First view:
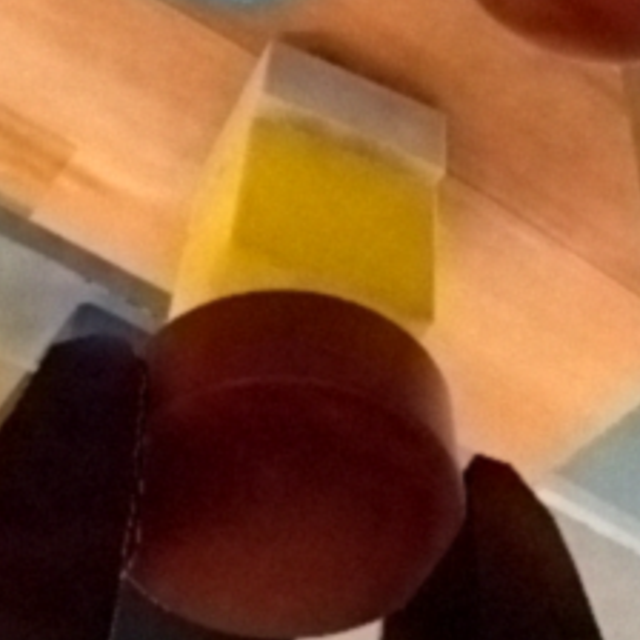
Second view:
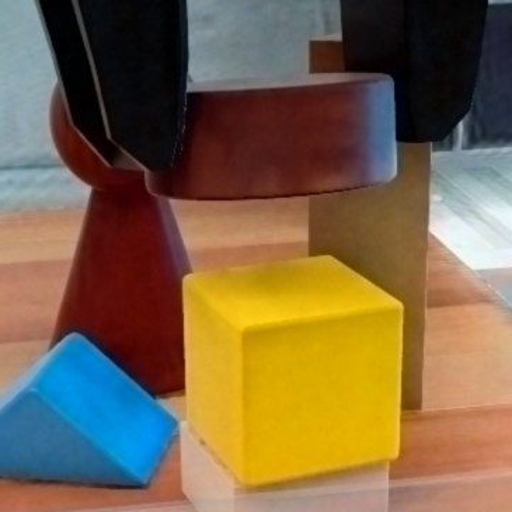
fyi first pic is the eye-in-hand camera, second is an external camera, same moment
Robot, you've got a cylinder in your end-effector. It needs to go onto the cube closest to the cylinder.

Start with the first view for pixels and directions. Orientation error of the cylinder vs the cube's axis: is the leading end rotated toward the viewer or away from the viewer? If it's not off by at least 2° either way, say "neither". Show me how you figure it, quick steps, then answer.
If it were straight, the cylinder would be seen about 49° from end-on
It's seen about 40° from end-on
Its back end leans 49 - 40 = 9° toward the viewer, so its leading end points away from the viewer
Answer: Away
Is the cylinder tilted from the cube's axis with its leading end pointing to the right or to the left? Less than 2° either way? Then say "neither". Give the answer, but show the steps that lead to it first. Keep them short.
Leading end at (283, 426)
10 mm back along its center line: (281, 483)
If it were straight, that would be at (275, 491)
The difference has a component of 5.3 px to the right
At about 8.78 px/mm, that's 5.3 / 8.78 = 0.6 mm
Its back end leans asin(0.6 / 10) = 3° that way, so its leading end points to the left
Answer: Left
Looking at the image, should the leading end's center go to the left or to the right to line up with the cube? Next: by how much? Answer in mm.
Left, 0.3 mm
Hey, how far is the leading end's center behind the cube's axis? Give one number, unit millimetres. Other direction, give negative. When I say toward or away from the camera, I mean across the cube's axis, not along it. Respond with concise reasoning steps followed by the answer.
The first view: leading end at (283, 426), cube at (289, 356)
The second view: leading end at (271, 185), cube at (289, 286)
Let g be the gap along the axis, d the offset away from the first view's camera, and s the offset to the right in the first view
s ≈ 0.3 mm
In the first view it looks 8.3 mm out along the axis: 0.72 g + 0.7 d = 8.3
In the second view it looks 16.6 mm out along the axis: 0.95 g - 0.24 d + 0.22 s = 16.6
Solving: g = 16.2 mm, d = -4.8 mm
Answer: -4.8
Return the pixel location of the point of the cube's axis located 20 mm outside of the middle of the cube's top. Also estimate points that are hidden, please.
(274, 475)
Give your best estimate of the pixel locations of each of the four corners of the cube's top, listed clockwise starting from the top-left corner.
(228, 243), (438, 325), (342, 454), (151, 386)
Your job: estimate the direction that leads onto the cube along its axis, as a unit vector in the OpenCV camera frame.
[0.11, -0.75, 0.65]
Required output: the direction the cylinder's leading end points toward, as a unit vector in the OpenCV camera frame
[0.04, -0.65, 0.76]
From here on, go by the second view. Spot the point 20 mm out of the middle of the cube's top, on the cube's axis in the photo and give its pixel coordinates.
(289, 168)
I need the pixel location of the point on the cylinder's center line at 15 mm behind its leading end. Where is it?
(266, 91)
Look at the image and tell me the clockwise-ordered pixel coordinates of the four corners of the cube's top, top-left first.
(179, 273), (332, 252), (406, 301), (240, 326)
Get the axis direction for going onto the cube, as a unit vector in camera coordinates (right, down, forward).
[0.01, 0.92, 0.40]
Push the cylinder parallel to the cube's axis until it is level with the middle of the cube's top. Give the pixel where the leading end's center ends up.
(271, 279)
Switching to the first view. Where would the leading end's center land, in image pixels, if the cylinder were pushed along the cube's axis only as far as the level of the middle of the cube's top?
(295, 330)
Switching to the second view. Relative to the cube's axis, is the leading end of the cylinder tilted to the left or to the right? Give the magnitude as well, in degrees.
Right, 3°
